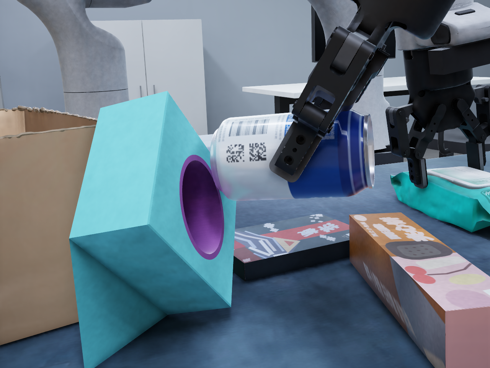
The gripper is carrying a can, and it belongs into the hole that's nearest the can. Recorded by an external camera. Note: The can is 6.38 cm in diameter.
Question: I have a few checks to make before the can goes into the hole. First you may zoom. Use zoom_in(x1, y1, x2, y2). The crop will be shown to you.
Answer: zoom_in(80, 0, 360, 280)
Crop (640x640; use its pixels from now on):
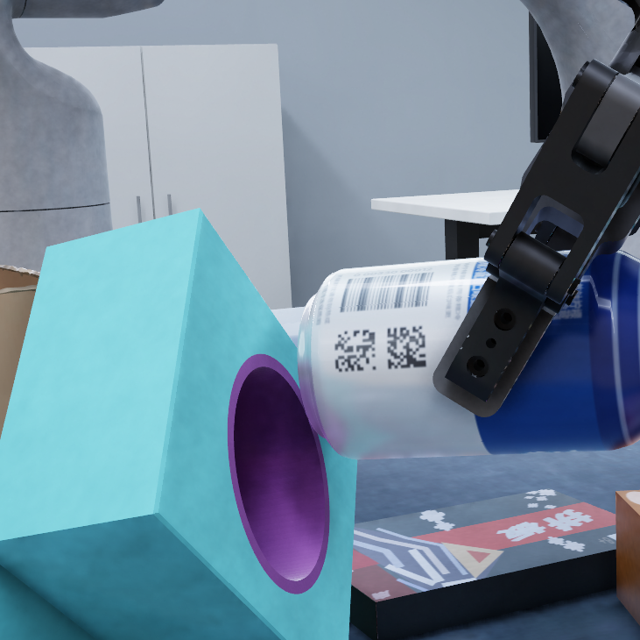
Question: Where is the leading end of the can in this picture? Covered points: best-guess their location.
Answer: (322, 366)
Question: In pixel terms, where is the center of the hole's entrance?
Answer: (282, 472)
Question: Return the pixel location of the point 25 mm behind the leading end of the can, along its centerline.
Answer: (393, 362)
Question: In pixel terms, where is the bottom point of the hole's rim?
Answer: (303, 578)
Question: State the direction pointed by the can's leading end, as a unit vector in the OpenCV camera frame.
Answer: [-0.95, 0.04, 0.30]
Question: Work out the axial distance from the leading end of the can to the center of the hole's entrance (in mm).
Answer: 10.8 mm
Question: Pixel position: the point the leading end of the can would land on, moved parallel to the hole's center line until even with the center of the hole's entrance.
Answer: (293, 372)
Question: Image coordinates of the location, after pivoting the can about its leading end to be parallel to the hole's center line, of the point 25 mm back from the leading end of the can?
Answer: (391, 351)
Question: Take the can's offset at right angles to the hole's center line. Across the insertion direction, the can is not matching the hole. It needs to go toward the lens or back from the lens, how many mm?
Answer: Toward the lens, 25.9 mm.
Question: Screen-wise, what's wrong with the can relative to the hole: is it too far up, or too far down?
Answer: It's too far up on the screen.
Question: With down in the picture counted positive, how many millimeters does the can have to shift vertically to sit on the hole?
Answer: 31.9 mm
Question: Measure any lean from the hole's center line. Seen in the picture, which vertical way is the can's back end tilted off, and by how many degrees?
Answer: Down, 8°
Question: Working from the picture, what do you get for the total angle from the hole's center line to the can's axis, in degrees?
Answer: 8°
